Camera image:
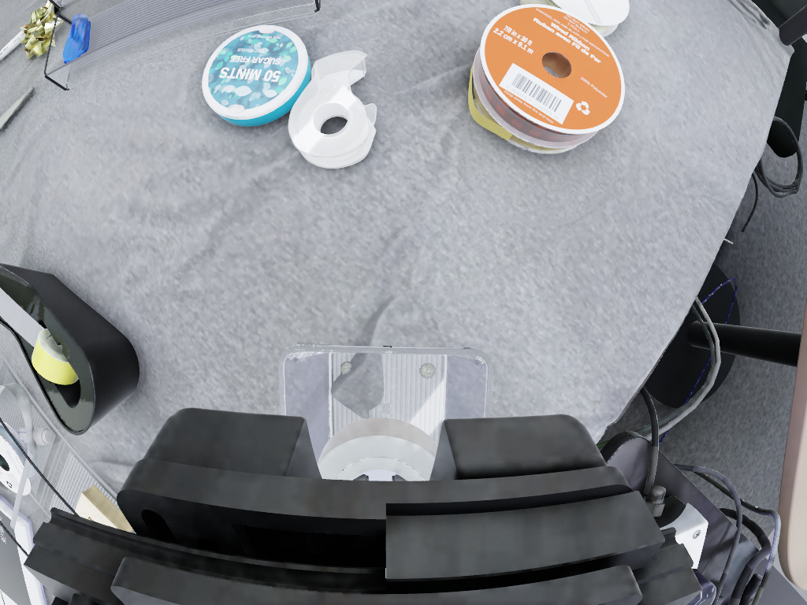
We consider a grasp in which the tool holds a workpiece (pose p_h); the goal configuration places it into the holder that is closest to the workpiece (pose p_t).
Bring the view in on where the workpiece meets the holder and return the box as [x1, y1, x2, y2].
[200, 275, 530, 605]
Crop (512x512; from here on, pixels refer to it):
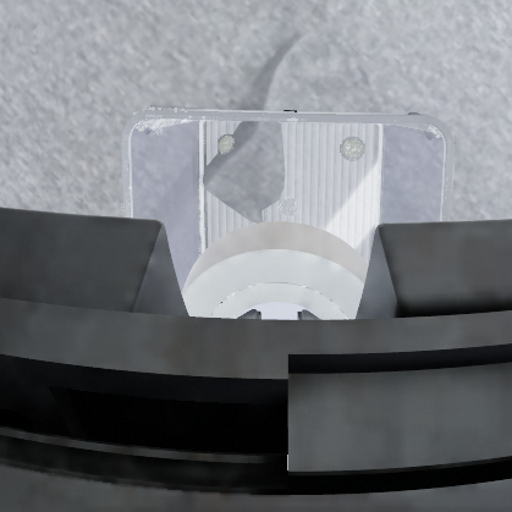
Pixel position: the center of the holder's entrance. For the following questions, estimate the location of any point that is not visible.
[285, 273]
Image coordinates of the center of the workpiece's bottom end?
[281, 309]
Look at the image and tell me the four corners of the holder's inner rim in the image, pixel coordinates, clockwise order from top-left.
[127, 116], [447, 123], [426, 397], [143, 391]
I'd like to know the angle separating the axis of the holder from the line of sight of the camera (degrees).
23°
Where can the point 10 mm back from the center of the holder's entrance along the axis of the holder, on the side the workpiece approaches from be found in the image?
[284, 286]
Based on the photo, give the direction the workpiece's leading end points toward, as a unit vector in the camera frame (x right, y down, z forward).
[-0.01, -0.10, 0.99]
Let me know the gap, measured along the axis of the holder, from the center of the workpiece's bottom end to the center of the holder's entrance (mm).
24.7 mm
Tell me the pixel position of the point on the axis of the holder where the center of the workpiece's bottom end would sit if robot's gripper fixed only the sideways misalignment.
[282, 308]
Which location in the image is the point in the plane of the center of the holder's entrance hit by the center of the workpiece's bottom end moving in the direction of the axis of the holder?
[284, 275]
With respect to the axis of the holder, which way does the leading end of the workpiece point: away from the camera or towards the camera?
towards
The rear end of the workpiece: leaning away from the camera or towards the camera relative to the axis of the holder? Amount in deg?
away, 4°
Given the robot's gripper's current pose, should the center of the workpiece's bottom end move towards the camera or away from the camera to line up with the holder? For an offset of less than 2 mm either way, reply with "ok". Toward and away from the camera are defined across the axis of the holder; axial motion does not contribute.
ok
